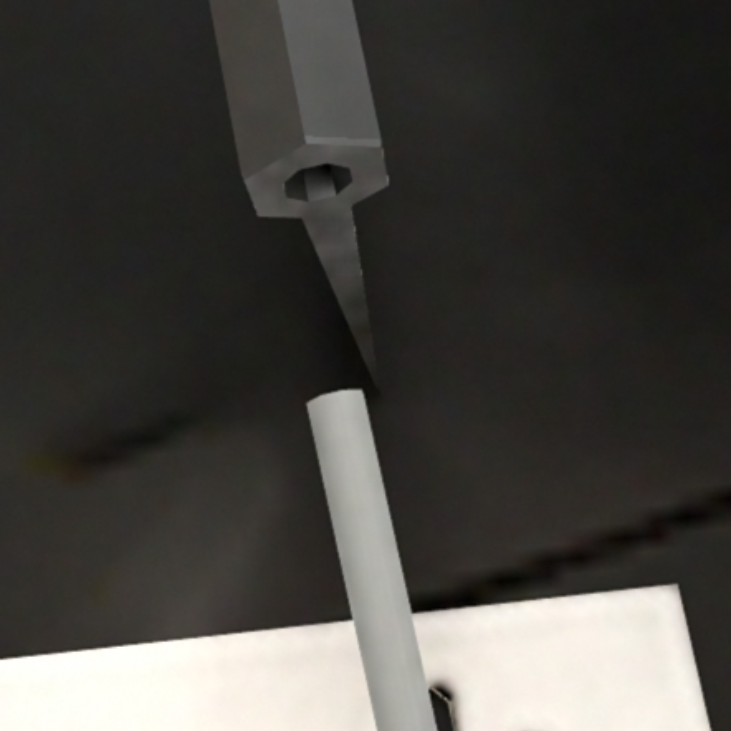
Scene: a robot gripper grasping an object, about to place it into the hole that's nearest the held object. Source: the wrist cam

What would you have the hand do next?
Swing the object's tail end 6 degrees toward the camera, pivoting on its leading end. Shift the object 2.0 mm right and 9.5 mm away from the camera. Then push it straight in.
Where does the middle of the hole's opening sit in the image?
x=317, y=183
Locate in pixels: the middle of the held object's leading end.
x=335, y=399
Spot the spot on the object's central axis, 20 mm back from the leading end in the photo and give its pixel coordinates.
x=391, y=656
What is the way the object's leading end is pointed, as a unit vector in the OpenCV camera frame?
[-0.20, -0.97, 0.11]
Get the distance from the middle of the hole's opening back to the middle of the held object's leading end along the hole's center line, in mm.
22.8 mm
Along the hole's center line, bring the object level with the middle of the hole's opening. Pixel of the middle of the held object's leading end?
x=283, y=130
